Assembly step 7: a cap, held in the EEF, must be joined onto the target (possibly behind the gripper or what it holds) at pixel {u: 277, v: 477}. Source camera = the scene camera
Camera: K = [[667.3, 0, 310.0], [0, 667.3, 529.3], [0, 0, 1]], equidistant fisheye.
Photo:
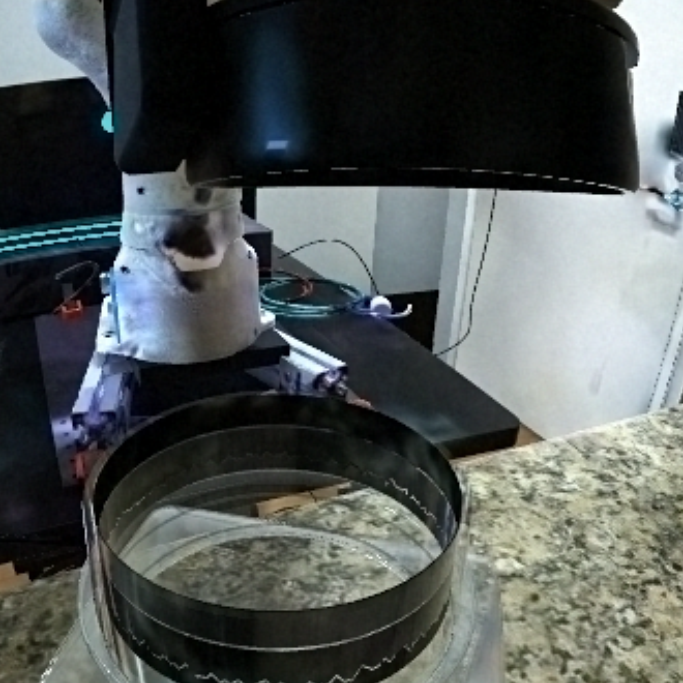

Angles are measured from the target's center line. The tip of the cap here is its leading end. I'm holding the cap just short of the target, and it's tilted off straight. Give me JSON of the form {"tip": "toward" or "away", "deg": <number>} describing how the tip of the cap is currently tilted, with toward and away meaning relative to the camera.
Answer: {"tip": "toward", "deg": 10.7}

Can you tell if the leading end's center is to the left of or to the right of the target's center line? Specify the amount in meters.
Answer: Right, 0.0143 m

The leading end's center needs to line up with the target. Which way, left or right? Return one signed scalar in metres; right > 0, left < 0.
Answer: -0.0143

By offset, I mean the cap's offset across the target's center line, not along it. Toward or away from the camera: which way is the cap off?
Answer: Away from the camera

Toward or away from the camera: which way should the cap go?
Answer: Toward the camera

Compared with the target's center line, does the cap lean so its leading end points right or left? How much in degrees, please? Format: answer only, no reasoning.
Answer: Right, 4.3 degrees

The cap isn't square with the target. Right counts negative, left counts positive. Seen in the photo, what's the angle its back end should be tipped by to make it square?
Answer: -4.3°
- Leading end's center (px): [412, 180]
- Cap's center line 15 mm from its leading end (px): [410, 65]
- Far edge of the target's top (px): [295, 389]
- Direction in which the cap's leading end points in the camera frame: [0.03, 0.89, 0.46]
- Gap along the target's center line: 0.0345 m
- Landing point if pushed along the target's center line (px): [389, 420]
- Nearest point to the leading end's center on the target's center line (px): [281, 194]
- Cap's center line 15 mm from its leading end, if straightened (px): [421, 63]
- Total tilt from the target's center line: 11.5 degrees
